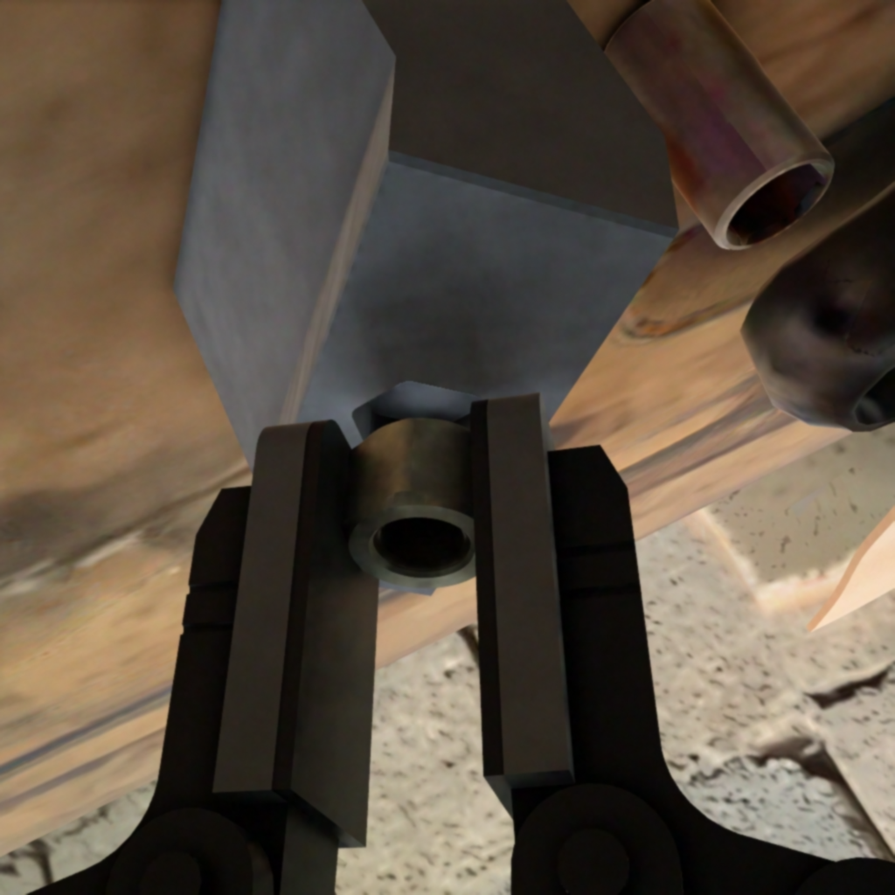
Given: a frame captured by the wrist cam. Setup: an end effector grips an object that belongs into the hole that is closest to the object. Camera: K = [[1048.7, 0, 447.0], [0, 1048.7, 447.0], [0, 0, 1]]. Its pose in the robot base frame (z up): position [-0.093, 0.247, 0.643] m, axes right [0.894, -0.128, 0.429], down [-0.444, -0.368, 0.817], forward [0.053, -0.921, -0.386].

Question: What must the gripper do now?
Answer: Swing the object's rear end 4° away from the camera, pivoting on its leading end. Move the object 8.4 mm away from the camera. Then slide it straight in.

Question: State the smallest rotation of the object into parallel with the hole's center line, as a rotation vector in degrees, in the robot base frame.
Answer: [4, 0, 2]

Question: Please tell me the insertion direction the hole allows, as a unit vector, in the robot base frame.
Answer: [0.41, -0.24, -0.88]

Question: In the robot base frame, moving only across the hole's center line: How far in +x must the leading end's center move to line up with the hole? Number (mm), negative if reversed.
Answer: -2.5

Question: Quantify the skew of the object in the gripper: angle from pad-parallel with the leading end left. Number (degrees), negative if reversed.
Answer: 0

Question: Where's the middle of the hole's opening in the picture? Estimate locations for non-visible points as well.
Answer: [423, 427]

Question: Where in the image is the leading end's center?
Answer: [426, 463]

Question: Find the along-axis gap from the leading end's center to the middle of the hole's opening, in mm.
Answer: 11.0 mm

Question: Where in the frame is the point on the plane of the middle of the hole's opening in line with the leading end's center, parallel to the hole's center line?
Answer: [429, 383]

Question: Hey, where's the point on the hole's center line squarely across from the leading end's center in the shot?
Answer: [420, 505]

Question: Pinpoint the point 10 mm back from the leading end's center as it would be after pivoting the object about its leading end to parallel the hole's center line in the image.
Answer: [422, 544]
